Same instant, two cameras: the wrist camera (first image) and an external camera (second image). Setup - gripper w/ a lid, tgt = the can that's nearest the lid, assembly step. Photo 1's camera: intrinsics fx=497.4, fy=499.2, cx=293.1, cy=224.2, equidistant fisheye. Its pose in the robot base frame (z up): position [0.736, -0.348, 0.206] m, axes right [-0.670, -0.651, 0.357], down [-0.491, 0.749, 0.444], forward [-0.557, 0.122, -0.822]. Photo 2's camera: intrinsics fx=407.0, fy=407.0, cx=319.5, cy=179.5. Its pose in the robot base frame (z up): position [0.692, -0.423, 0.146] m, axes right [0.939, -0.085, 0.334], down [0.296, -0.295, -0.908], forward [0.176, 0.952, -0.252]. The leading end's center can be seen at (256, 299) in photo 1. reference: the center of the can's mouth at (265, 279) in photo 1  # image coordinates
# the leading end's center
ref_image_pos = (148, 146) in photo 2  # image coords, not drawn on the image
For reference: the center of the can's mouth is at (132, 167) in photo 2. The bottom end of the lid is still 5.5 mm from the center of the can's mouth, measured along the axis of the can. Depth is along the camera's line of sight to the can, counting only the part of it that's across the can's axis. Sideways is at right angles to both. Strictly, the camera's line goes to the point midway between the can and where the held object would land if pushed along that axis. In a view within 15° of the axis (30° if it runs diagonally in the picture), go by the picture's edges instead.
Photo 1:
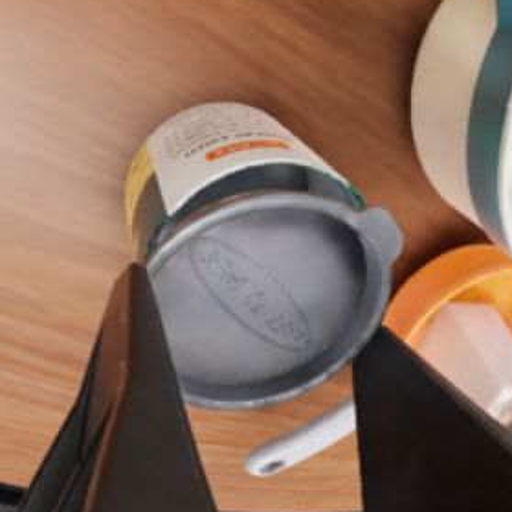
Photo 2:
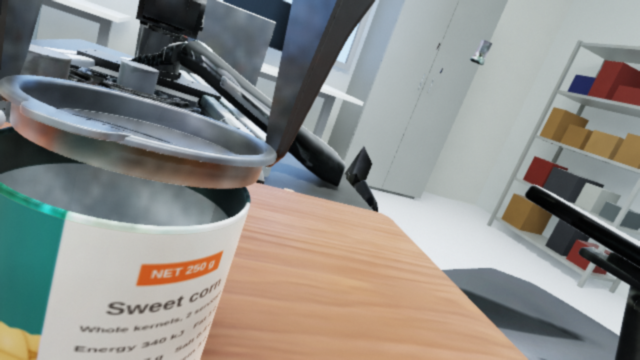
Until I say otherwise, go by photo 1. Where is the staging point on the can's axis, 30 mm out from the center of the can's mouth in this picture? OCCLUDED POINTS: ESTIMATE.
(309, 355)
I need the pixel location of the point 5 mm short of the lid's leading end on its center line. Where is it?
(262, 312)
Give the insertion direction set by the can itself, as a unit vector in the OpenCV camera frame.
[-0.36, -0.44, 0.82]
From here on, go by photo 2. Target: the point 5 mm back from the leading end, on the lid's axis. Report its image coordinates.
(153, 128)
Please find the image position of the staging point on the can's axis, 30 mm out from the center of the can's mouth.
(159, 53)
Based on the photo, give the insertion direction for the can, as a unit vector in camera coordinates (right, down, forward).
[-0.33, 0.91, 0.25]
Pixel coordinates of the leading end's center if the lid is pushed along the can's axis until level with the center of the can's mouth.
(144, 165)
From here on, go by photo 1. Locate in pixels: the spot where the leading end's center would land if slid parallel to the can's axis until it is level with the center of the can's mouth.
(250, 287)
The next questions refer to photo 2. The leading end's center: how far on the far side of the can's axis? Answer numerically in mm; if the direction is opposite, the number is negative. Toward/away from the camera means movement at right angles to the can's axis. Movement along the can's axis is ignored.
+3.3
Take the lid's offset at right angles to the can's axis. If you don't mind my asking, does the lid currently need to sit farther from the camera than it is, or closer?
closer
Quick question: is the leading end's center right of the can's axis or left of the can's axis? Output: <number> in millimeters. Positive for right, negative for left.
+2.7
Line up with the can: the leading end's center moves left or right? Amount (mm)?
left, 2.7 mm
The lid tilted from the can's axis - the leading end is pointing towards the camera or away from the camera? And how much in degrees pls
towards, 4°
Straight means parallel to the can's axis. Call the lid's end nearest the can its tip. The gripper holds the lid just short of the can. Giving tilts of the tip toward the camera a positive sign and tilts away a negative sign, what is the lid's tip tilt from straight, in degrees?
+4°
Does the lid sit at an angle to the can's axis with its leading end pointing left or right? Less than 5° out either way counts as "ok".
ok
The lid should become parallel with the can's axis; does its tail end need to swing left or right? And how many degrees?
0°
